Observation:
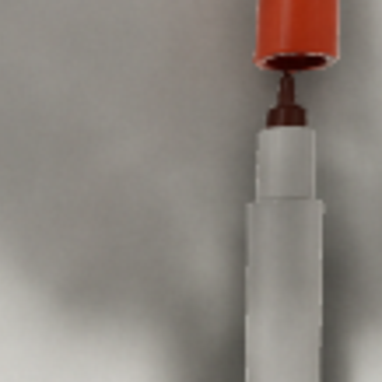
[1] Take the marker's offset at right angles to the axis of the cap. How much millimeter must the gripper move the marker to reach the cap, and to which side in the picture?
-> 1.6 mm to the right
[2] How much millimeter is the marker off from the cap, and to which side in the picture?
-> 1.6 mm to the left
